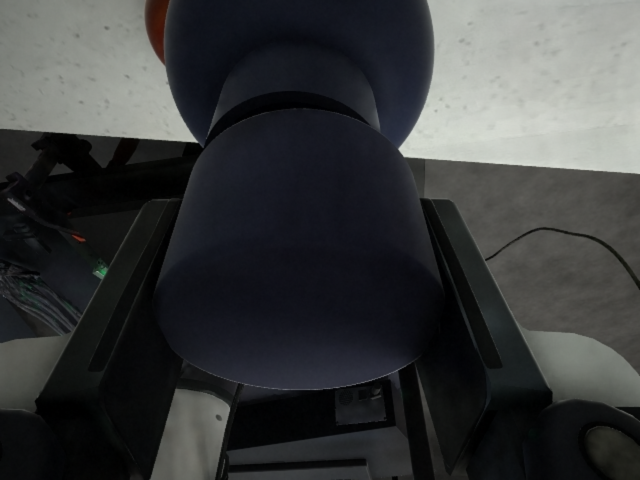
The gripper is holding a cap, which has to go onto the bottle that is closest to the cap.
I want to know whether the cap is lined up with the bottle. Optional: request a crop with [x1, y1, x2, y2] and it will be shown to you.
[200, 50, 550, 400]
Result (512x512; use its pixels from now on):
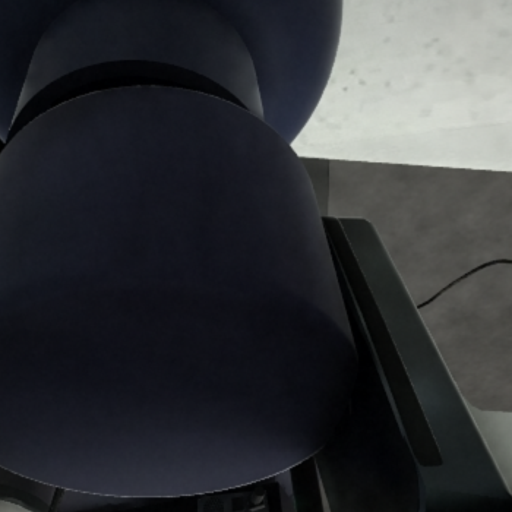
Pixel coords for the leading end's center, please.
[151, 228]
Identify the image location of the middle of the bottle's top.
[139, 185]
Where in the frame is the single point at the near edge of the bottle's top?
[143, 58]
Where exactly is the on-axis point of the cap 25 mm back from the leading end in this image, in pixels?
[148, 395]
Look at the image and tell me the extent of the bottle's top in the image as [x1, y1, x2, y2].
[2, 60, 273, 276]
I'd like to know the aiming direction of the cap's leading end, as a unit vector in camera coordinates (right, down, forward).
[-0.02, -0.74, 0.67]
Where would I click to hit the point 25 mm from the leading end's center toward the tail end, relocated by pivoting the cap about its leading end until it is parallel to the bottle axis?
[146, 394]
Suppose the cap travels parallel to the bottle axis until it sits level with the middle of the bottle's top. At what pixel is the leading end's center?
[152, 195]
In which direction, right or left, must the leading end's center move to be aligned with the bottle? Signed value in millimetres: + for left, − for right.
2
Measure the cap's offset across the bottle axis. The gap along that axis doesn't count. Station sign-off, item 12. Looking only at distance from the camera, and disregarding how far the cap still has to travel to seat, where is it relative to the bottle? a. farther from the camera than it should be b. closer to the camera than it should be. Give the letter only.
a
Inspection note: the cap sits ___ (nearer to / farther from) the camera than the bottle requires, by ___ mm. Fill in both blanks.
Farther from, 2 mm
